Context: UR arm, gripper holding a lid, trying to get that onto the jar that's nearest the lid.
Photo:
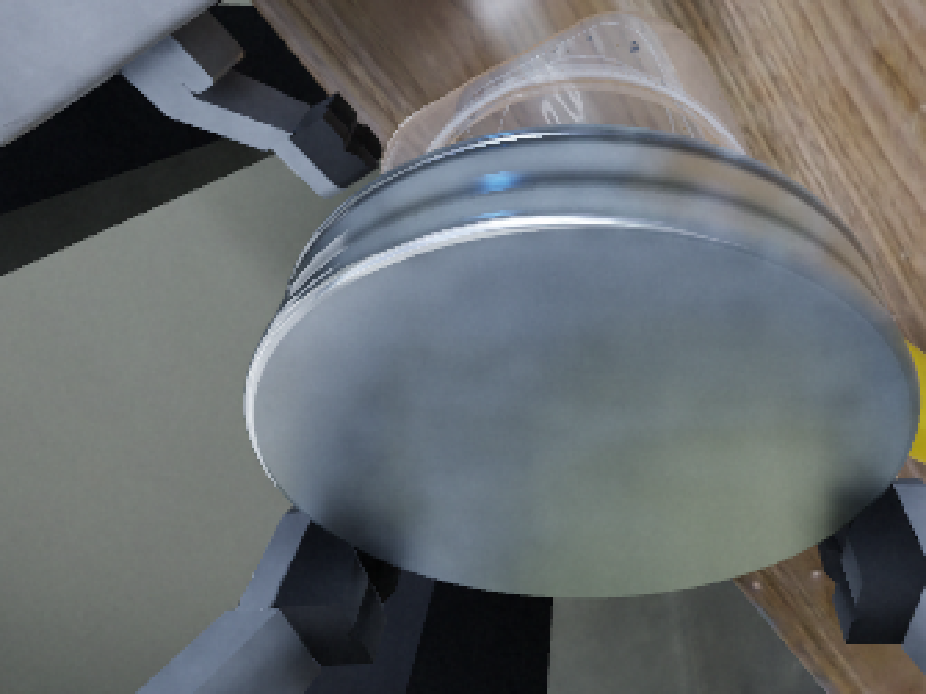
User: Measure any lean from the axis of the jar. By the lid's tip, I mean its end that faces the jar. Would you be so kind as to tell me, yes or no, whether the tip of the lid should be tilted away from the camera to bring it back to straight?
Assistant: Yes

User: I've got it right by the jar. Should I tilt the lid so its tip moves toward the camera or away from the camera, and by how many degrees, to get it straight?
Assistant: Tip away from the camera, 19.4°

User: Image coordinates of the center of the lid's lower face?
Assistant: (589, 377)

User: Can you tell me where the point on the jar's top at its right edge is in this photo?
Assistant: (781, 281)

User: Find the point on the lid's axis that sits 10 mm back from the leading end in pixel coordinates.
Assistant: (588, 437)

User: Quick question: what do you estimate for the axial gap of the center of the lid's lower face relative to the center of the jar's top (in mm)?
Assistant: 32.3
